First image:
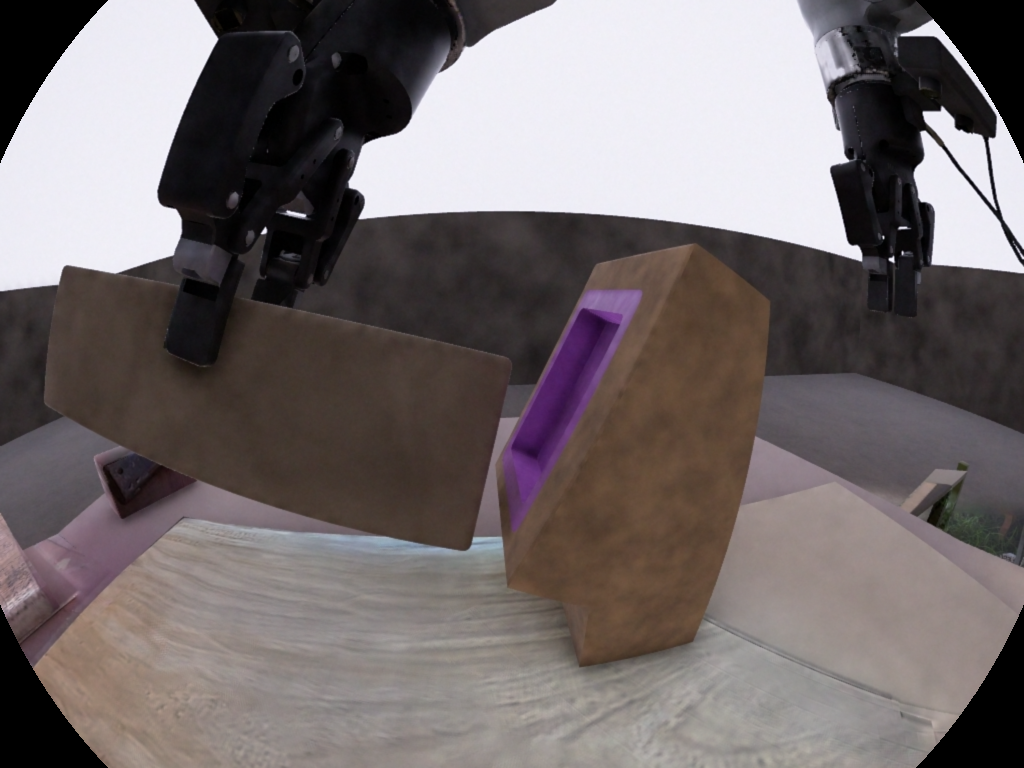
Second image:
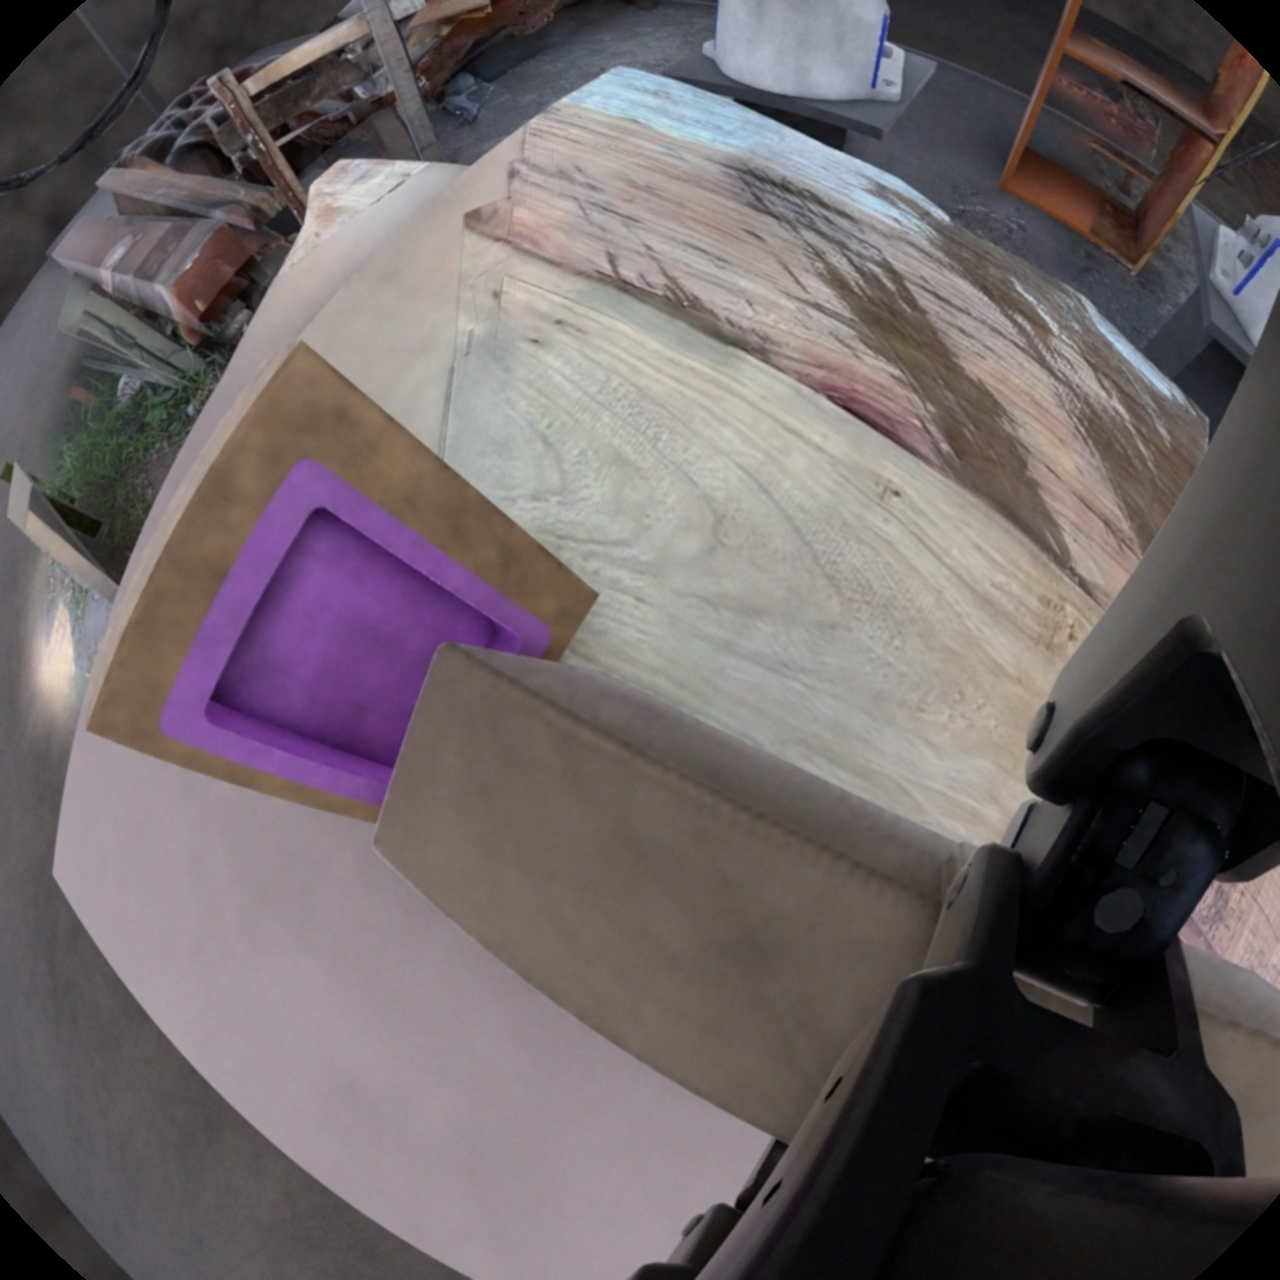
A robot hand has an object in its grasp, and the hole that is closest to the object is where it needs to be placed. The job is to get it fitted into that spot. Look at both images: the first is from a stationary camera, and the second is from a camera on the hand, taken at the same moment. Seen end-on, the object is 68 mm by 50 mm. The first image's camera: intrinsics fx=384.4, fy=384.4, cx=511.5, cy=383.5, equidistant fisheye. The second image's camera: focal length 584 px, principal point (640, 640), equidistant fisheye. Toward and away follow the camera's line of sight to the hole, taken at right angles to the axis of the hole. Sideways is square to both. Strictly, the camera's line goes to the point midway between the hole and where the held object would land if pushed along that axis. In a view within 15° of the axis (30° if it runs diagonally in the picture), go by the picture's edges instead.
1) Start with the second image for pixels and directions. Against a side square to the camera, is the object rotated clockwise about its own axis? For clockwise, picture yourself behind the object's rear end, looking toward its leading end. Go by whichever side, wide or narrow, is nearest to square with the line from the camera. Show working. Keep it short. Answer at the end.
Across its leading end, its midline runs from (465, 829) to (532, 656)
Square to the camera, that would run from (443, 827) to (550, 666)
So it's rolled about 21° counterclockwise
=> no
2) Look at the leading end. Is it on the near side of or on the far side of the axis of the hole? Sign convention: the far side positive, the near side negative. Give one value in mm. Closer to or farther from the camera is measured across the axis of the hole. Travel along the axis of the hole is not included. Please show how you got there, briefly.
The second image: leading end at (496, 746), hole at (377, 674)
The first image: leading end at (483, 446), hole at (557, 394)
Let g be the gap along the axis, d the offset away from the second image's camera, and s the offset downward in the second image
s ≈ -6.7 mm
In the second image it looks 33.3 mm out along the axis: 0.55 g + 0.83 d + 0.04 s = 33.3
In the first image it looks 16.8 mm out along the axis: 0.96 g + 0.11 d + 0.26 s = 16.8
Solving: g = 15.9 mm, d = 29.9 mm
=> +29.9
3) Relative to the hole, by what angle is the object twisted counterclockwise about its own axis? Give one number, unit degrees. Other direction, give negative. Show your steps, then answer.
Across its leading end, its midline runs from (465, 829) to (532, 656)
Matched to the hole, that would run from (452, 829) to (543, 660)
So it's rolled about 12° counterclockwise
=> +12
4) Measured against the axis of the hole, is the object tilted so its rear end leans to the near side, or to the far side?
far side
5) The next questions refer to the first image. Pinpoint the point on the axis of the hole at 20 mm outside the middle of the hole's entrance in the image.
(508, 372)
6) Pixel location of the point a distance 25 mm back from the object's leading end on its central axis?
(419, 433)
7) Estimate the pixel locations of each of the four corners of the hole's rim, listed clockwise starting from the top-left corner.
(581, 307), (625, 314), (522, 506), (510, 447)
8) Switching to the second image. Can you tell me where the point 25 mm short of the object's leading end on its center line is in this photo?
(573, 797)
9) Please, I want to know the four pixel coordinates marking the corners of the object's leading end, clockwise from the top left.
(435, 637), (598, 669), (537, 814), (365, 846)
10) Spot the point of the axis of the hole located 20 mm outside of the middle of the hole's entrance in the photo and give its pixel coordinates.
(415, 712)
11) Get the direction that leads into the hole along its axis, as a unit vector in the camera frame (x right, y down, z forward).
[-0.72, -0.35, 0.60]
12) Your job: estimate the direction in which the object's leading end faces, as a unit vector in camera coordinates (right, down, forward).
[-0.82, -0.37, 0.43]
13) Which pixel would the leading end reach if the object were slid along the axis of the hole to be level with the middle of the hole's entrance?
(463, 718)
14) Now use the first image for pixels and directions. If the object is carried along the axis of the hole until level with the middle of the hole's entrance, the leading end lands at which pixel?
(520, 461)
